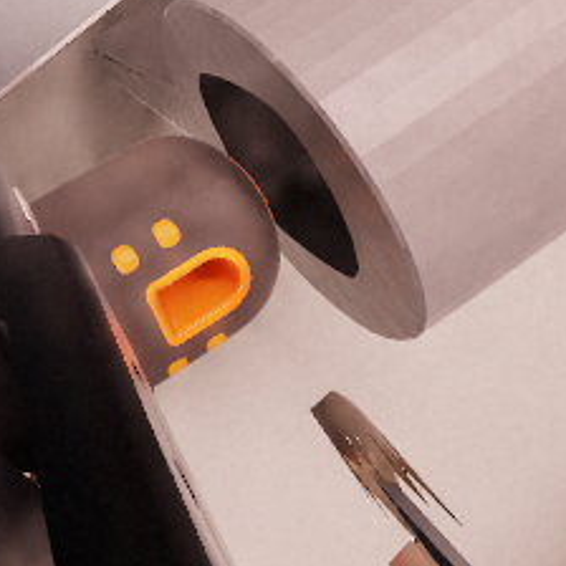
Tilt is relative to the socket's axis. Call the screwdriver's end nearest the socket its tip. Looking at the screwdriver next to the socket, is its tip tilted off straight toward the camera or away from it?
Its tip is tilted off away from the camera.
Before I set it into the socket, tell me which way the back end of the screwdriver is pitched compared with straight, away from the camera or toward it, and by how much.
Toward the camera by 7°
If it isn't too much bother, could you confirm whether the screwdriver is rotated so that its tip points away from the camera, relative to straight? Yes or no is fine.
Yes
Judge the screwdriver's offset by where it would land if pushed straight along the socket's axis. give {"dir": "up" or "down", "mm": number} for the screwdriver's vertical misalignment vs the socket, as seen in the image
{"dir": "down", "mm": 0.7}
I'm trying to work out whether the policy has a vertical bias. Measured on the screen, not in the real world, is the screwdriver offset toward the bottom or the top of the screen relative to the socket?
Bottom
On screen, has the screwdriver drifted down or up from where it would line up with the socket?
Down
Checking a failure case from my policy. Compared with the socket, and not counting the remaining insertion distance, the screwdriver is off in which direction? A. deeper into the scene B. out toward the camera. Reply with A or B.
A
